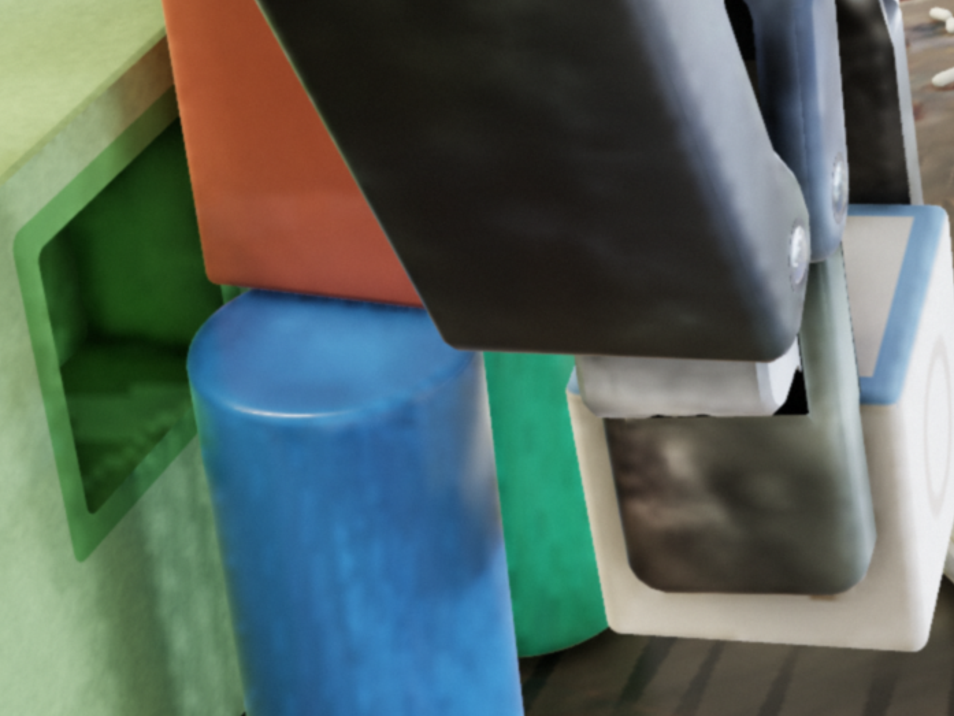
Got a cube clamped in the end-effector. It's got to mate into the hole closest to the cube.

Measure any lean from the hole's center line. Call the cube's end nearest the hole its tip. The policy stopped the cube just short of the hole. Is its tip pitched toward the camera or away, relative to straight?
Its tip is pitched toward the camera.
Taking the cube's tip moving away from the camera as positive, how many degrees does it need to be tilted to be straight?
5.8°
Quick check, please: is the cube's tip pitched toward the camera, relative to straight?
Yes
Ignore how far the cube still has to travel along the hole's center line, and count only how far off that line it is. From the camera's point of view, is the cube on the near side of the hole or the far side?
The far side.
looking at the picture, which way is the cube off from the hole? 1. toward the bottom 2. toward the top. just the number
1
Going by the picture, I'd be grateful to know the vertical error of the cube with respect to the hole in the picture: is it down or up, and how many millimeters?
Down, 3.0 mm
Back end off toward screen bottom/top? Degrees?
Toward screen top, 6.7°
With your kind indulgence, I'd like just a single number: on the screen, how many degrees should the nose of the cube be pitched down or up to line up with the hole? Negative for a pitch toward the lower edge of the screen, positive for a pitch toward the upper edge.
+6.7°
